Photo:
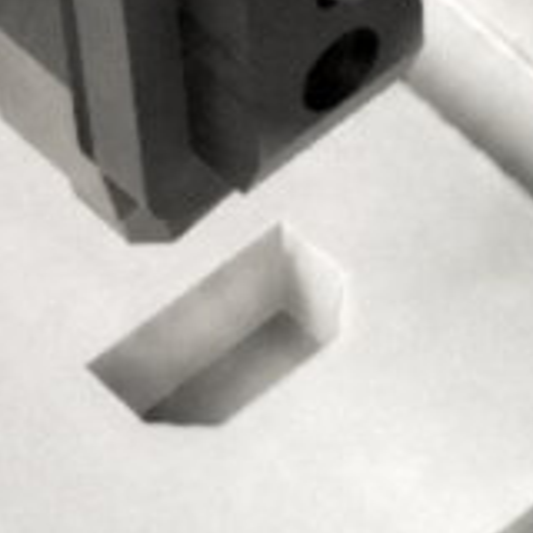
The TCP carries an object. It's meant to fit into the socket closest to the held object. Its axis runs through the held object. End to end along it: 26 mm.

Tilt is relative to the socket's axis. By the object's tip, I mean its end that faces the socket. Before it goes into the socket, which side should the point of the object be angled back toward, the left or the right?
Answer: It should be angled back toward the left.
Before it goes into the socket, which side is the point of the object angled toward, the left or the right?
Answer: It's angled toward the right.
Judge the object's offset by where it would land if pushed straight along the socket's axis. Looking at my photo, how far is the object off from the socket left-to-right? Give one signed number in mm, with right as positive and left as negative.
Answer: -1.6 mm
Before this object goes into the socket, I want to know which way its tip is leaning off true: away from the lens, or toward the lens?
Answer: Away from the lens
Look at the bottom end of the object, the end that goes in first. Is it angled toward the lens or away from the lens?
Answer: away
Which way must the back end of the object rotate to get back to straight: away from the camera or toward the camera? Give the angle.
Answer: Away from the camera, 3°
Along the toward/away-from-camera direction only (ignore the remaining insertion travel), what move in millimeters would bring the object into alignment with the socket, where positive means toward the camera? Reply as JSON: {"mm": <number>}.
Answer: {"mm": -0.8}
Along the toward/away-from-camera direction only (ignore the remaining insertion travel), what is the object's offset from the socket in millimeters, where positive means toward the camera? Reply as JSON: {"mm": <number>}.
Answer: {"mm": 0.8}
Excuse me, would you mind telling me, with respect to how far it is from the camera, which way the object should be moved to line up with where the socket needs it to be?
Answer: Farther from the camera
